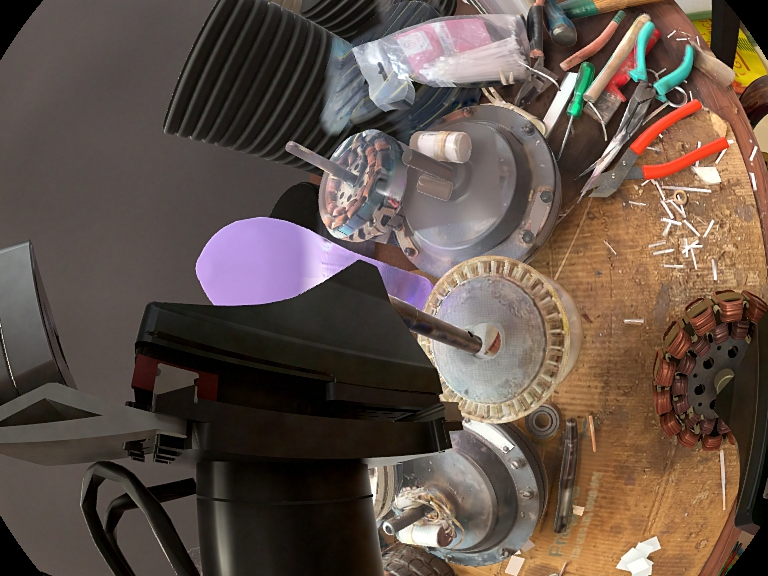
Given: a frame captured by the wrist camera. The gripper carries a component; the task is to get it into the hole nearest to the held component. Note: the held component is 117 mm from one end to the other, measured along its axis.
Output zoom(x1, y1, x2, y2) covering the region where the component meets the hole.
zoom(430, 310, 530, 410)
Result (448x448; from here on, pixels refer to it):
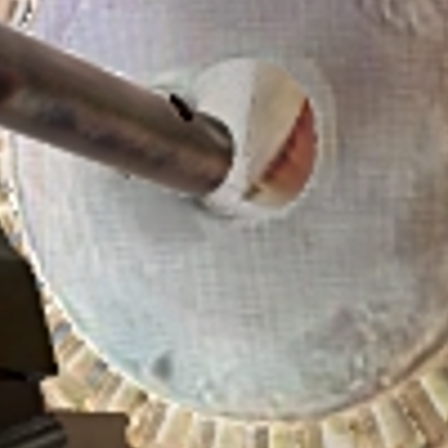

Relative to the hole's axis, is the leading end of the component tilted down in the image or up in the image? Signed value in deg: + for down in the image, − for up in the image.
19

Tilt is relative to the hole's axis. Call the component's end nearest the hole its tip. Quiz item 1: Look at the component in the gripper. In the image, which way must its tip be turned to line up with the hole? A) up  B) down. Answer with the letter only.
A
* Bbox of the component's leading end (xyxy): [168, 116, 236, 198]
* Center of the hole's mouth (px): (242, 139)
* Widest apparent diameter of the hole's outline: 165 px
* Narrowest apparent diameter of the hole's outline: 146 px

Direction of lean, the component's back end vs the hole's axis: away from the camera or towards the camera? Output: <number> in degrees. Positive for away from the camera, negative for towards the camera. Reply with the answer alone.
6

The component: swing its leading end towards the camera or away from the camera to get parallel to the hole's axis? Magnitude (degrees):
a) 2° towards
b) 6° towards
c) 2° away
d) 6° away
d
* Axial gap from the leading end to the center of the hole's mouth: 0.0036 m
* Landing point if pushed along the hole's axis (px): (211, 155)
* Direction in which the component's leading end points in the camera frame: [0.77, 0.36, 0.53]
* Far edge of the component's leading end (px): (168, 164)

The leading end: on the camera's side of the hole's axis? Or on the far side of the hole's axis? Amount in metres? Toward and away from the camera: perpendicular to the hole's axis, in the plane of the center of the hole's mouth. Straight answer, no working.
0.0062 m to the far side

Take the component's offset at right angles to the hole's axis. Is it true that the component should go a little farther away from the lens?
No
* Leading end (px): (201, 157)
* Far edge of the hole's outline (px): (171, 152)
